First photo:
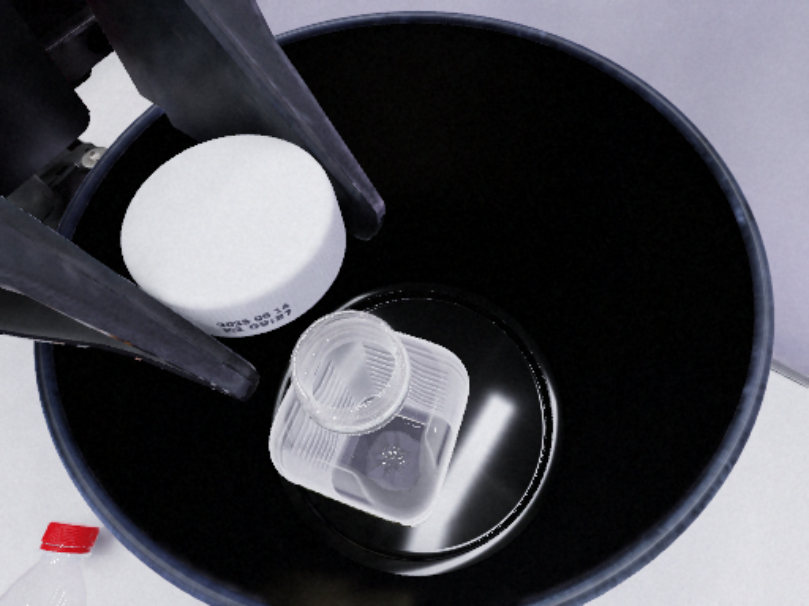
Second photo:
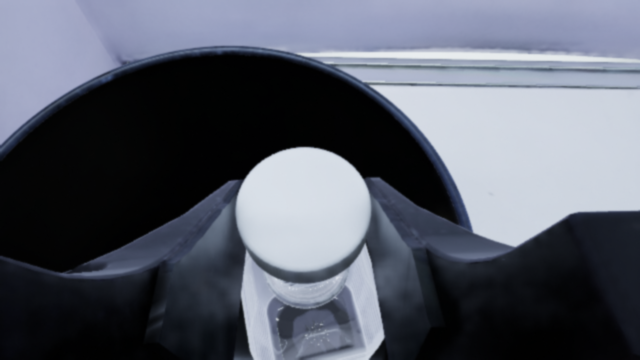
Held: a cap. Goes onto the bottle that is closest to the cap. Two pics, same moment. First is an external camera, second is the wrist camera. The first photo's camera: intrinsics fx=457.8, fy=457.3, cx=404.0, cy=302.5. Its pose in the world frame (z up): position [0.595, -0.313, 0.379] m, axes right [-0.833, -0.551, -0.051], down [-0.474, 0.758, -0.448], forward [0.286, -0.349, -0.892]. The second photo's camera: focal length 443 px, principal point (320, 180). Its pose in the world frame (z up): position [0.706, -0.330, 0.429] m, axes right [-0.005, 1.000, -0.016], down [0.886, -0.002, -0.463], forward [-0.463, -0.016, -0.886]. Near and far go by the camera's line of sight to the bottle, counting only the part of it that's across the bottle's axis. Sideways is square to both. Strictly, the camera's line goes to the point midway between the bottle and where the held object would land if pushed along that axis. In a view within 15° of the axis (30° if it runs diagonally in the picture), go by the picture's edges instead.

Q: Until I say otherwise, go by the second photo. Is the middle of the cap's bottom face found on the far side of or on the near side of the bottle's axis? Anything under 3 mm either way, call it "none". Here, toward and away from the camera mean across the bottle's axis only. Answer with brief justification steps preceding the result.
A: The second photo: bottom at (304, 220), bottle at (304, 252)
The first photo: bottom at (250, 248), bottle at (345, 358)
Let g be the gap along the axis, d the offset away from the second photo's camera, and s the offset to the right in the second photo
s ≈ 1.7 mm
In the second photo it looks 9.5 mm out along the axis: 0.32 g + 0.95 d - 0.01 s = 9.5
In the first photo it looks 29.1 mm out along the axis: 0.38 g - 0.73 d - 0.56 s = 29.1
Solving: g = 59.7 mm, d = -10.1 mm
Final answer: Near side
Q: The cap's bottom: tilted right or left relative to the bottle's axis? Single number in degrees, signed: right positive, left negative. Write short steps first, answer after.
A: Bottom at (304, 220)
10 mm back along its center line: (303, 207)
If it were straight, that would be at (303, 207)
The difference has a component of 0.2 px right
At about 3.44 px/mm, that's 0.2 / 3.44 = 0.1 mm
Its back end leans asin(0.1 / 10) = 1° that way, so its bottom points left
Final answer: -1
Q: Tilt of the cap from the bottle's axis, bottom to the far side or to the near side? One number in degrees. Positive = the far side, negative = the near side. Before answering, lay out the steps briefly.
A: Bottom at (304, 220)
10 mm back along its center line: (303, 207)
If it were straight, that would be at (303, 207)
The difference has a component of 0.1 px to the near side
At about 3.14 px/mm, that's 0.1 / 3.14 = 0.0 mm
Its back end leans asin(0.0 / 10) = 0° that way
Final answer: 0
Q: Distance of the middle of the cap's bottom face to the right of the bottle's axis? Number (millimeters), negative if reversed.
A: 1.7
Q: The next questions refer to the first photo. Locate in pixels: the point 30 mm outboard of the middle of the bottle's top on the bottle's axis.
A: (326, 319)
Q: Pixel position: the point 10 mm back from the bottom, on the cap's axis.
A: (231, 218)
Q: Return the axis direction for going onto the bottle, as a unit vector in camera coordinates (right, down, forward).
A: [0.05, 0.45, 0.89]
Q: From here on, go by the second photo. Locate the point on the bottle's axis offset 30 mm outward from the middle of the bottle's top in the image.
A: (300, 226)
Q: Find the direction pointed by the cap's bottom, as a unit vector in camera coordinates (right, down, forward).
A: [0.01, 0.46, 0.89]
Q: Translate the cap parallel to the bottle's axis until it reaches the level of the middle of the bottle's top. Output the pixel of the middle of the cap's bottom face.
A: (311, 273)
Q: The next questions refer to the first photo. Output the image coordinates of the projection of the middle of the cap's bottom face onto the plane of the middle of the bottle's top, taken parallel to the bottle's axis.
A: (315, 351)
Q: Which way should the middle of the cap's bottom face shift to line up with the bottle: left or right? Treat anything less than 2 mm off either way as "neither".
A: Right
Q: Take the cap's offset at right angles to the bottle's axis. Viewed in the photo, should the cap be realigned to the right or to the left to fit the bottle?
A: Right
